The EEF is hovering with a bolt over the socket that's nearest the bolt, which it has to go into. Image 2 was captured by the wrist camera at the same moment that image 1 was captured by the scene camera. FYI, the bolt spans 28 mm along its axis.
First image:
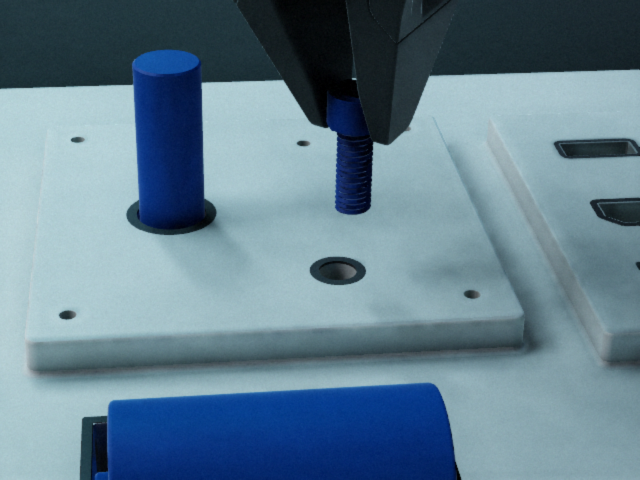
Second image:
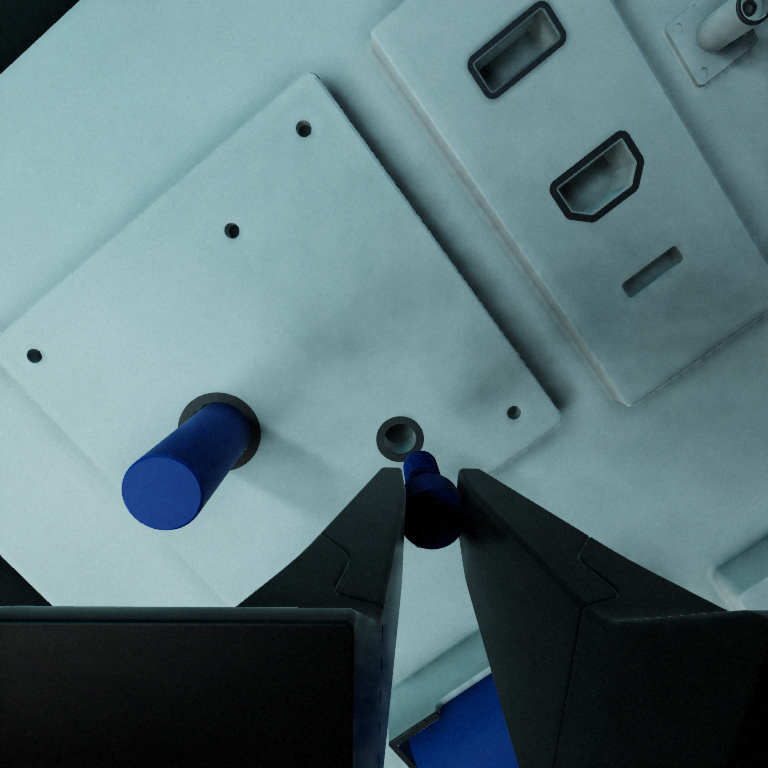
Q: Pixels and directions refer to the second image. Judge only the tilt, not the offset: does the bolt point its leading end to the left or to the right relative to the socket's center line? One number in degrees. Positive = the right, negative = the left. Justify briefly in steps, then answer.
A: Leading end at (419, 465)
20 mm back along its center line: (428, 501)
If it were straight, that would be at (428, 500)
The difference has a component of 0.2 px to the right
At about 4.92 px/mm, that's 0.2 / 4.92 = 0.0 mm
Its tail end leans asin(0.0 / 20) = 0° that way
Final answer: 0
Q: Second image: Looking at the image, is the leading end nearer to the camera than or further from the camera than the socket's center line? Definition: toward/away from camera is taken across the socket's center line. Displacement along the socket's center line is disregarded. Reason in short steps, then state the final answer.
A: The second image: leading end at (419, 465), socket at (400, 439)
The first image: leading end at (352, 206), socket at (337, 270)
Let g be the gap along the axis, d the offset away from the second image's camera, and s the offset to the right in the second image
s ≈ 3.6 mm
In the second image it looks 6.9 mm out along the axis: 0.31 g + 0.95 d - 0.04 s = 6.9
In the first image it looks 14.4 mm out along the axis: 0.86 g - 0.48 d - 0.15 s = 14.4
Solving: g = 18.2 mm, d = 1.5 mm
Final answer: Further
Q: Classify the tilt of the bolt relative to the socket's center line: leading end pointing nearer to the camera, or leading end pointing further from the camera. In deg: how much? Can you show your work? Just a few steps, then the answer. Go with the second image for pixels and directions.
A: Leading end at (419, 465)
20 mm back along its center line: (428, 501)
If it were straight, that would be at (428, 500)
The difference has a component of 0.3 px further from the camera
At about 4.57 px/mm, that's 0.3 / 4.57 = 0.1 mm
Its tail end leans asin(0.1 / 20) = 0° that way
Final answer: 0 degrees
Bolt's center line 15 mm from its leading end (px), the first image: (354, 146)
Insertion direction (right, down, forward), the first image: [-0.02, 0.87, 0.49]
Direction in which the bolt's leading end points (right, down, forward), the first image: [-0.02, 0.87, 0.49]
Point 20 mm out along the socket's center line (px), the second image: (404, 465)
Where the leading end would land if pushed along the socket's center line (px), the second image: (414, 441)
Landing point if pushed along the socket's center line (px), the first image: (350, 276)
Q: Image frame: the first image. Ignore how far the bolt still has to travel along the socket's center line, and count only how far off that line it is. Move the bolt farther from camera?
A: Yes
